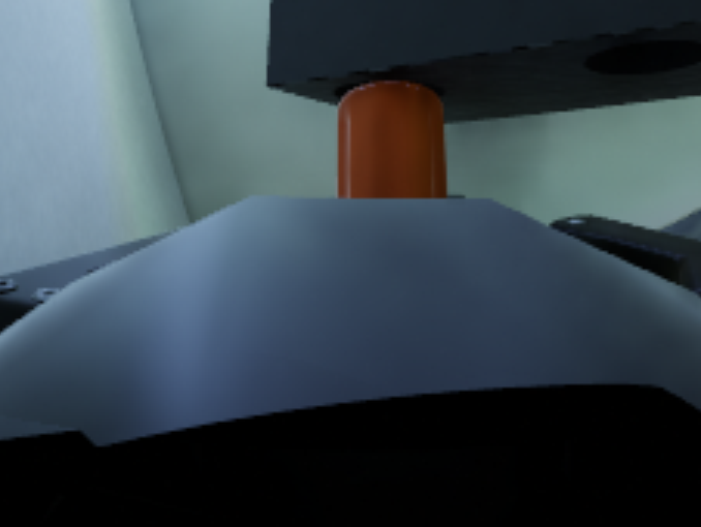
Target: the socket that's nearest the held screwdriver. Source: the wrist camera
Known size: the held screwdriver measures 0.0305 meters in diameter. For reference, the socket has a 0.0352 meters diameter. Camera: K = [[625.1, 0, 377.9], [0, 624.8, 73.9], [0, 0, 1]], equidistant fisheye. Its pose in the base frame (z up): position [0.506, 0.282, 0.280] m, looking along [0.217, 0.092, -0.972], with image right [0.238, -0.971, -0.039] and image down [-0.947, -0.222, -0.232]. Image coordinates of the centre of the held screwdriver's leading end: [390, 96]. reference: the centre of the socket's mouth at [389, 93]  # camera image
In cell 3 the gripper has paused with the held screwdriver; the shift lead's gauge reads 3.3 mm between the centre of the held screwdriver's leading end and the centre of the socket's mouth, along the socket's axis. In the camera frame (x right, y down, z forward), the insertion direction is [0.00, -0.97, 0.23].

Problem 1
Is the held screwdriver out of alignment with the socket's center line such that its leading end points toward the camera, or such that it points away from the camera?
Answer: Away
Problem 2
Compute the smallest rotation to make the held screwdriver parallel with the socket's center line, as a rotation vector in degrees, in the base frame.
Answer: [3, -11, -1]
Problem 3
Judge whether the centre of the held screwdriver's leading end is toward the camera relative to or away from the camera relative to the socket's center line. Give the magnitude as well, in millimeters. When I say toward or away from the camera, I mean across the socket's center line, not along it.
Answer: Hard to tell from this view: probably between 22 mm toward and 2 mm toward. I'd look again from closer, or from another side.
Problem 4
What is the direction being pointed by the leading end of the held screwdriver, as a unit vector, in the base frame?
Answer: [0.95, 0.25, -0.19]
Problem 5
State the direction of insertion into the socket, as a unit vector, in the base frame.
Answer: [0.97, 0.24, 0.00]
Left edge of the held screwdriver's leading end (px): [342, 97]
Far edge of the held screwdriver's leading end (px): [390, 113]
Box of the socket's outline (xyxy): [333, 81, 445, 103]
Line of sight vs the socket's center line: 78°
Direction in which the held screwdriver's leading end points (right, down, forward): [-0.01, -0.91, 0.42]
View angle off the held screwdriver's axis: 67°
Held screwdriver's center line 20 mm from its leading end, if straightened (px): [390, 165]
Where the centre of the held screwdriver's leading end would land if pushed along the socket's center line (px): [390, 85]
